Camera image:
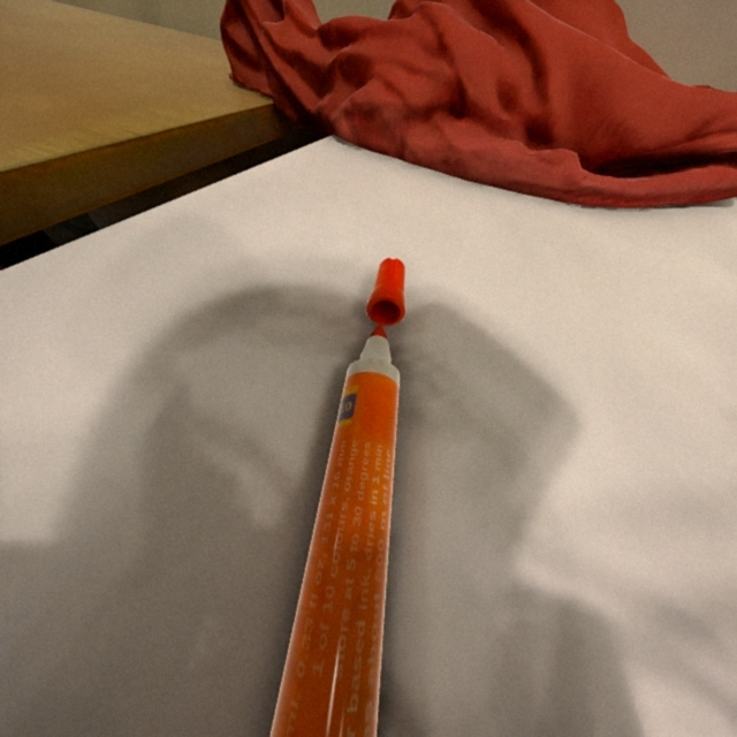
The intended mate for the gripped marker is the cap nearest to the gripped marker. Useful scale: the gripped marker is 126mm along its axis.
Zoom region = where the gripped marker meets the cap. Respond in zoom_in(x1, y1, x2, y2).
zoom_in(330, 290, 450, 410)
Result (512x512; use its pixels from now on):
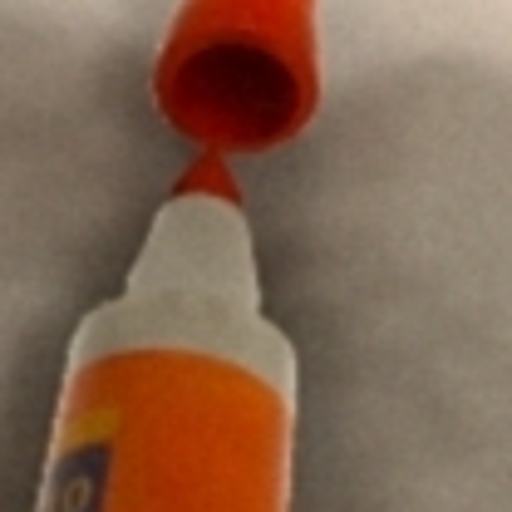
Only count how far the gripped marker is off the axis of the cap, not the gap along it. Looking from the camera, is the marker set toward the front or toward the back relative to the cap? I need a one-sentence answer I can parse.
It is set toward the back.
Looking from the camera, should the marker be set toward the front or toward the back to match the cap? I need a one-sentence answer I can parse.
It should be set toward the front.
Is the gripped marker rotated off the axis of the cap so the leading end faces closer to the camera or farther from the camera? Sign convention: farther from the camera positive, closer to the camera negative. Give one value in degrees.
2
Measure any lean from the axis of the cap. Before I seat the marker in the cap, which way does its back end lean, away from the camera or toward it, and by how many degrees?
Toward the camera, by 2 degrees.
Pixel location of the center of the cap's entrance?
[234, 96]
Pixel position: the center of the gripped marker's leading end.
[212, 151]
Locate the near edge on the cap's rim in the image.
[242, 45]
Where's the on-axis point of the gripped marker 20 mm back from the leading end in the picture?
[187, 339]
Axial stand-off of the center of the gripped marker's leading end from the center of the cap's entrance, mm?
6 mm
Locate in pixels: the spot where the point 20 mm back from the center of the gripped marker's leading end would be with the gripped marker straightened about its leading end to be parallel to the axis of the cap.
[181, 342]
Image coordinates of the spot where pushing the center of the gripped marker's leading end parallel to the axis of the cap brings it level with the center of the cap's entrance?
[219, 106]
